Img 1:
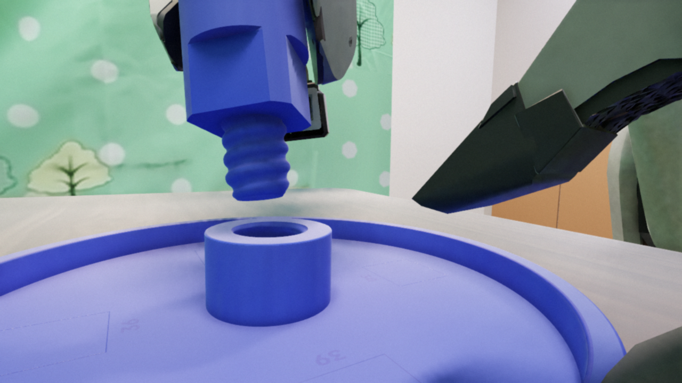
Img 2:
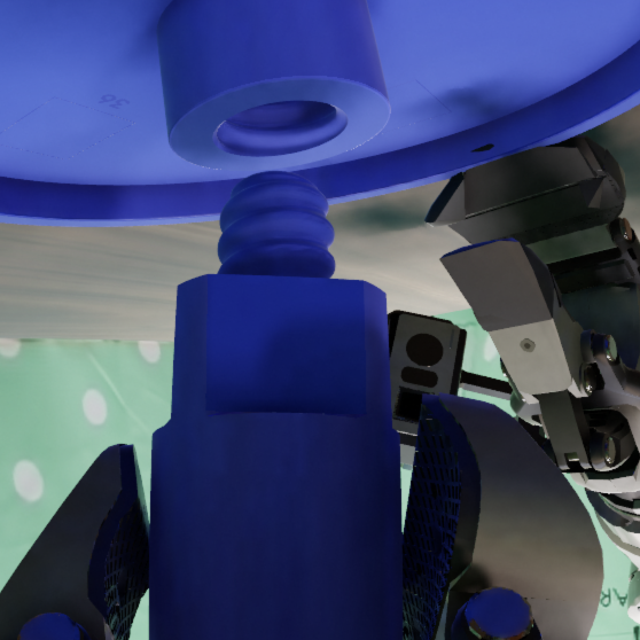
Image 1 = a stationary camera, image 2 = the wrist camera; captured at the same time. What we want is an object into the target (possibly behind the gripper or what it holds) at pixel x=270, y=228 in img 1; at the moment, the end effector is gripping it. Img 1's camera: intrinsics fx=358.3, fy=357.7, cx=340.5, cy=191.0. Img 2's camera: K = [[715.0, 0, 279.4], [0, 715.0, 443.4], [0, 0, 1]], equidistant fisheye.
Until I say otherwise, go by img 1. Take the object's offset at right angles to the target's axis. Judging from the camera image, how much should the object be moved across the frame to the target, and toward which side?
3.6 mm toward the right
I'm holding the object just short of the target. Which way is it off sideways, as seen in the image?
Left.
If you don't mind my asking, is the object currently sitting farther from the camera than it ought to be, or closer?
closer
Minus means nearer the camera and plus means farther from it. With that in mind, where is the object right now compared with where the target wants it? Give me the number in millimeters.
-2.9 mm
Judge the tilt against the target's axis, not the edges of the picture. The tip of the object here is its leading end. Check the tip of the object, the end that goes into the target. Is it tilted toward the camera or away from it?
Toward the camera
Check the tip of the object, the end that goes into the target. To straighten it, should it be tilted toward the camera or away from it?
Away from it
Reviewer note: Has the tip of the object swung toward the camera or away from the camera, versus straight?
The tip has swung 13° toward the camera.
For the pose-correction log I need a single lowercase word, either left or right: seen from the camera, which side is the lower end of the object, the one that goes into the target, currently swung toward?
right
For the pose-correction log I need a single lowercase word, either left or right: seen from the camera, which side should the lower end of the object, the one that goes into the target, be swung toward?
left
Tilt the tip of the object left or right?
Left
